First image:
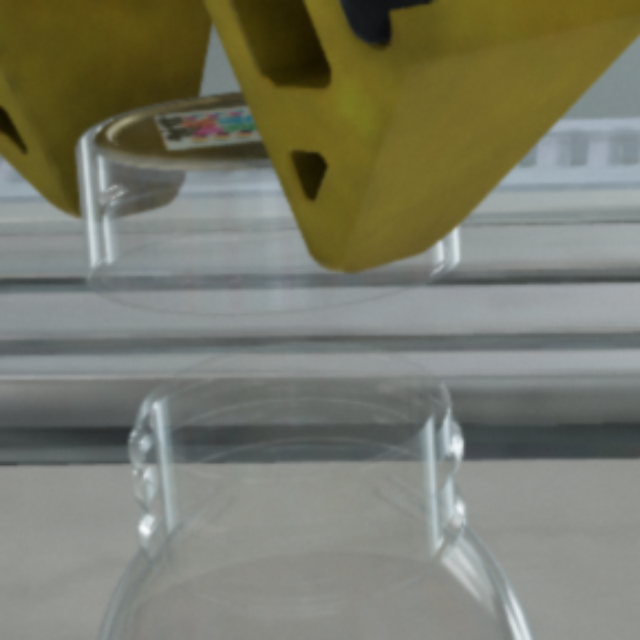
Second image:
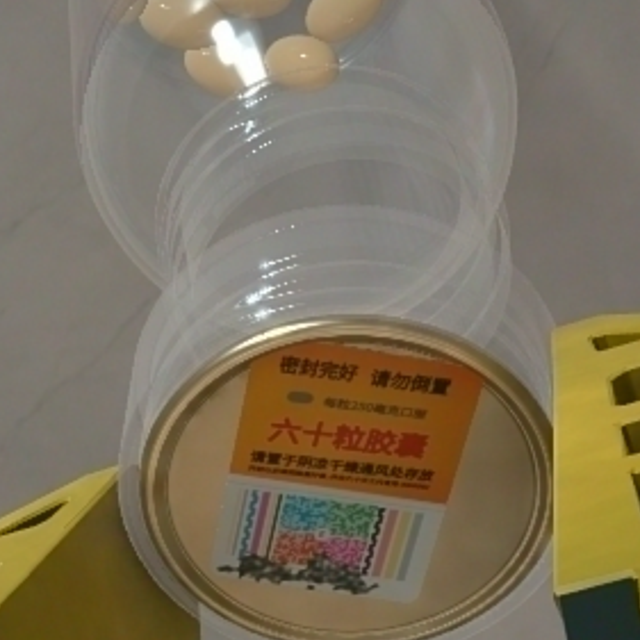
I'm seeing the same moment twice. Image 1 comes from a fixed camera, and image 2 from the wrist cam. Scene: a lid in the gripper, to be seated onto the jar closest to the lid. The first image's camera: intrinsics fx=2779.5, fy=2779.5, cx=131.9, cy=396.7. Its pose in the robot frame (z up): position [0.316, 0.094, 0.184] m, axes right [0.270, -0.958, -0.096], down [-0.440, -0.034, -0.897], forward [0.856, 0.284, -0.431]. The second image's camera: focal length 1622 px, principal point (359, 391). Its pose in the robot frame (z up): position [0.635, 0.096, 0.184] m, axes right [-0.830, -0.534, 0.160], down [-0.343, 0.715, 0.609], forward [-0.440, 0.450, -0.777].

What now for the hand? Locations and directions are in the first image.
Swing the lid's back end 9 degrees toward the viewer, pivoting on its leading end. Shift the lid 0.0007 m to the right and 0.0019 m toward the viewer. Then push it straight on.
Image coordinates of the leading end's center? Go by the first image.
(273, 265)
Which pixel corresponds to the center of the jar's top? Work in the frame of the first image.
(292, 407)
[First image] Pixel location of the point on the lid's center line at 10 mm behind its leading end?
(266, 171)
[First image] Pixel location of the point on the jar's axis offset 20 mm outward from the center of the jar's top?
(278, 232)
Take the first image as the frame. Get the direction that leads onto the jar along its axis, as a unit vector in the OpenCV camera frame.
[0.10, 0.90, 0.43]
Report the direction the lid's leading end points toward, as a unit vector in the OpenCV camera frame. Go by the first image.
[0.09, 0.95, 0.29]
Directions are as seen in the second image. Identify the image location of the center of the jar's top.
(345, 294)
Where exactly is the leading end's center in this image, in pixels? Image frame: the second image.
(350, 394)
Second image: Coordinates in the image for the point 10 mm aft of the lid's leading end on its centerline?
(351, 462)
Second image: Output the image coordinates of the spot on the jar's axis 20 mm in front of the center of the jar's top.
(380, 422)
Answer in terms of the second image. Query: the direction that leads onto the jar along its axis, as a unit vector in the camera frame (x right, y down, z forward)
[-0.16, -0.61, 0.78]
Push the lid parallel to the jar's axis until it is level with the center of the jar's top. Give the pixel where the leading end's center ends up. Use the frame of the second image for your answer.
(325, 296)
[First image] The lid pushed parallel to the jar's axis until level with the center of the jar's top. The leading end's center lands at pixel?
(284, 400)
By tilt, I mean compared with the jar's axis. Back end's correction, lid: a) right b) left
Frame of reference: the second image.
a
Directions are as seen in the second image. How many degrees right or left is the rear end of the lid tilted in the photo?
7° left.
